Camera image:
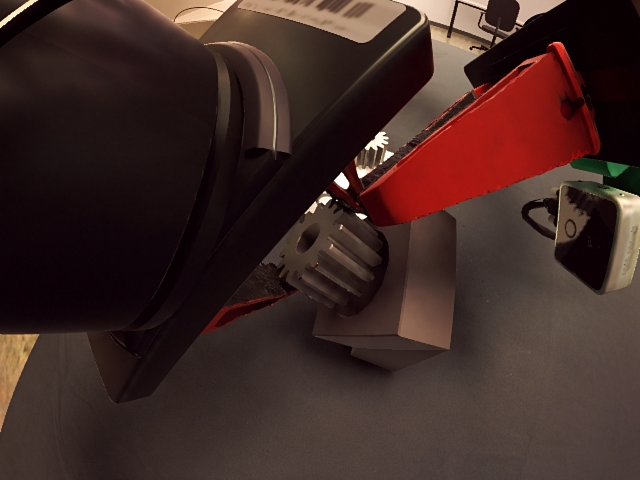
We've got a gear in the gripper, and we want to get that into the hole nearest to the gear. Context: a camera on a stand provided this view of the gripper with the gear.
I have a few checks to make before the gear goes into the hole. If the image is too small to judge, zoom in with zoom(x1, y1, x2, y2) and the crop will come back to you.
zoom(240, 170, 430, 360)
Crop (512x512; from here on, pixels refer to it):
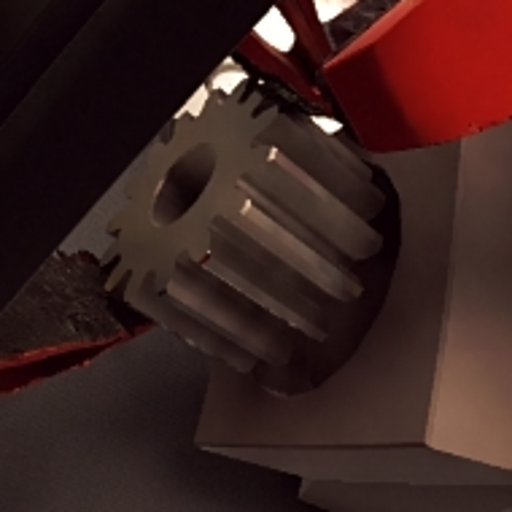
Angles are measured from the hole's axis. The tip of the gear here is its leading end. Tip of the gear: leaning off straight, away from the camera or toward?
Away
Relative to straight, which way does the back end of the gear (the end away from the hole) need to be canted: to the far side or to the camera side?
Far side
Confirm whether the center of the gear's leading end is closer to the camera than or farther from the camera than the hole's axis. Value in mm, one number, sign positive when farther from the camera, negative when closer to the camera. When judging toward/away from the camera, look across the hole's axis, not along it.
0
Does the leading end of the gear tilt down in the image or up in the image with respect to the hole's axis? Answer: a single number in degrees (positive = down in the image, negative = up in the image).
10
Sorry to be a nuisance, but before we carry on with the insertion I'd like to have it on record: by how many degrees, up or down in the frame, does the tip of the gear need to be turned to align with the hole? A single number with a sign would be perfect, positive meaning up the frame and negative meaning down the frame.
+10°
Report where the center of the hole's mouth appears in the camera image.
(315,275)
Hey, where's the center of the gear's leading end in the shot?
(289,261)
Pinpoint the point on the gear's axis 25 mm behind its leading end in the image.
(183,184)
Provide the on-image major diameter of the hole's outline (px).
252 px
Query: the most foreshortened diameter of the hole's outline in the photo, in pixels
129 px
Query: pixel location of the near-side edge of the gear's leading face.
(361,296)
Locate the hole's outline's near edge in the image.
(383,304)
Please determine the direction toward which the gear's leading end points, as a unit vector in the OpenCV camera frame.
[0.72, 0.53, 0.45]
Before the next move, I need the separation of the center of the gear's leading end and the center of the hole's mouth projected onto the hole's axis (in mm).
6 mm
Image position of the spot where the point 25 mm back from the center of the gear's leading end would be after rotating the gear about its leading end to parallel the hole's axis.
(163,206)
